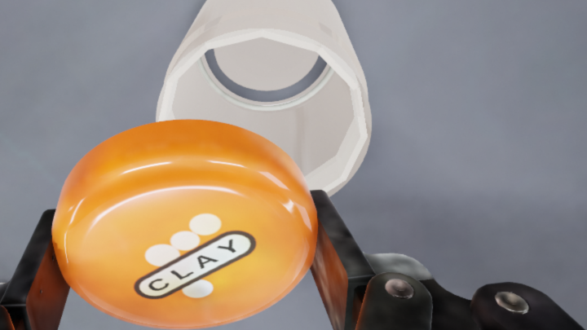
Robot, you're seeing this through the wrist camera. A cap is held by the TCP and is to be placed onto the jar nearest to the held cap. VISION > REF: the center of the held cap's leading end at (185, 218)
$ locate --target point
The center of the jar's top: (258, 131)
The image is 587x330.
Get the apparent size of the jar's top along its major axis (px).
209 px
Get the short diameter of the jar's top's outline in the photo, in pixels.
179 px
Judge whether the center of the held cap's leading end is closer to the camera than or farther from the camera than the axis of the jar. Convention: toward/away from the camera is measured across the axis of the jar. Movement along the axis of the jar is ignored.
farther
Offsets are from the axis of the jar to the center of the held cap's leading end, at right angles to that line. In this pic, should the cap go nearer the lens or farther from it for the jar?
Nearer
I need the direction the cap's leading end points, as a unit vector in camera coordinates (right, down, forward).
[-0.04, -0.57, 0.82]
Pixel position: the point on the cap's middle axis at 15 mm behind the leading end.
(187, 261)
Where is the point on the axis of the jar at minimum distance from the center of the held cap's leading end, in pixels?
(254, 177)
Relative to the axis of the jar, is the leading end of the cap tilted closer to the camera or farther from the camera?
closer
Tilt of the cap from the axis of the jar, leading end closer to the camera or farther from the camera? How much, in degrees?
closer, 5°
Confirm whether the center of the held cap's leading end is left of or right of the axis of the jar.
left
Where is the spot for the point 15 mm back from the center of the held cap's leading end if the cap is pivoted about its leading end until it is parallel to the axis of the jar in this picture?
(175, 256)
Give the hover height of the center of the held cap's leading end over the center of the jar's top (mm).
25 mm
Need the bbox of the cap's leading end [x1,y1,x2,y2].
[59, 118, 309, 292]
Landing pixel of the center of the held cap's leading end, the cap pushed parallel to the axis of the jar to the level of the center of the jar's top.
(198, 169)
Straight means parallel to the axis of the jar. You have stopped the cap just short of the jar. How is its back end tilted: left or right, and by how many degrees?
Right, 13°
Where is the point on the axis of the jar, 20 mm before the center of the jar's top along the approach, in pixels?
(255, 167)
